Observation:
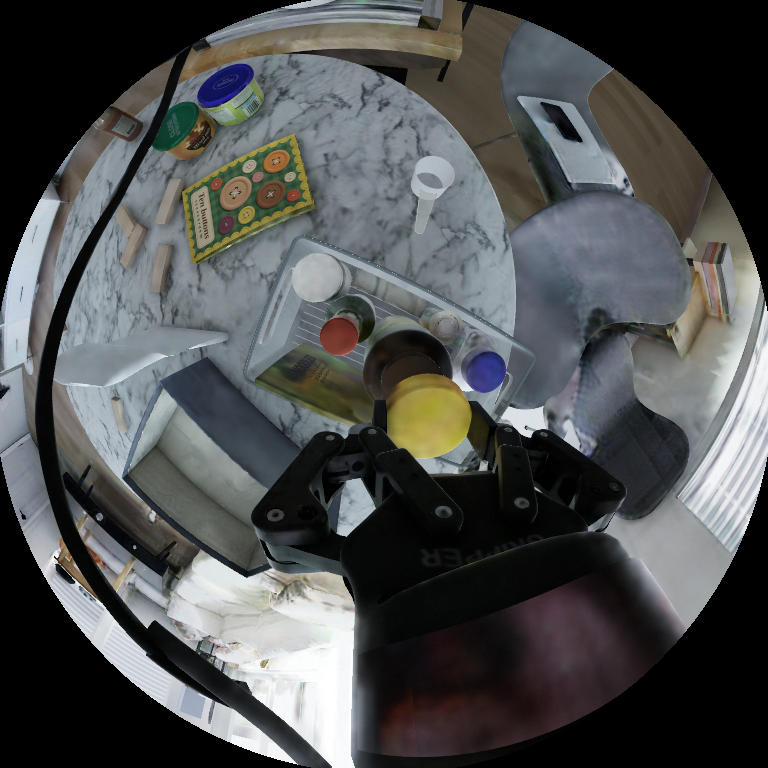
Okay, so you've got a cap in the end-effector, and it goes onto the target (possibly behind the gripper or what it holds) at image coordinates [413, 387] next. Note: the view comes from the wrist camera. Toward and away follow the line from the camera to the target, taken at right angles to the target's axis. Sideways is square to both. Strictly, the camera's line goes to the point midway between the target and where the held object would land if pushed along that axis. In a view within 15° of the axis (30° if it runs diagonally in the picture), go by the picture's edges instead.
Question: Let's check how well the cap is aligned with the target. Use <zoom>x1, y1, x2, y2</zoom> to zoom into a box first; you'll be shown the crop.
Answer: <zoom>330, 300, 510, 480</zoom>
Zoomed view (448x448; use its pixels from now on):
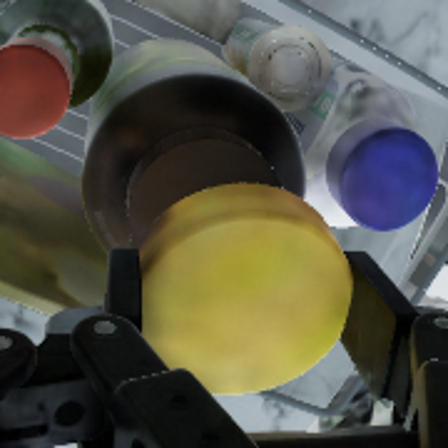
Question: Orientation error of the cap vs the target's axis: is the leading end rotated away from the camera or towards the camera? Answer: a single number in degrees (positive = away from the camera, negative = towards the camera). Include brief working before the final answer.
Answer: If it were straight, the cap would be seen about 28° from end-on
It's seen about 36° from end-on
Its rear end leans 36 - 28 = 8° away from the camera, so its leading end points towards the camera
Answer: -8
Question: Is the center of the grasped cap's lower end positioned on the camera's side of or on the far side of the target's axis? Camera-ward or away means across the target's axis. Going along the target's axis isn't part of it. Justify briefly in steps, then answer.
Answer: Leading end at [235, 279], target at [207, 216]
Gap along the axis ≈ 38.0 mm
Pushed straight on, it lands at [213, 225]
Its miss has a component of 10.5 px away from the camera
Scale that way ≈ 3.02 px/mm
Offset = 10.5 / 3.02 = 3.5 mm
Answer: Far side
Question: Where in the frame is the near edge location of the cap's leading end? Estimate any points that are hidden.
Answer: [198, 191]
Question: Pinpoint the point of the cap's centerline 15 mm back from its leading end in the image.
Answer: [244, 315]
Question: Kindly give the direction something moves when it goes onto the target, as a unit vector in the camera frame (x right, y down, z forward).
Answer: [-0.04, -0.34, 0.94]
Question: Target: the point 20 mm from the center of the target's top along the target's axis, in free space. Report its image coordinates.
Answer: [217, 242]
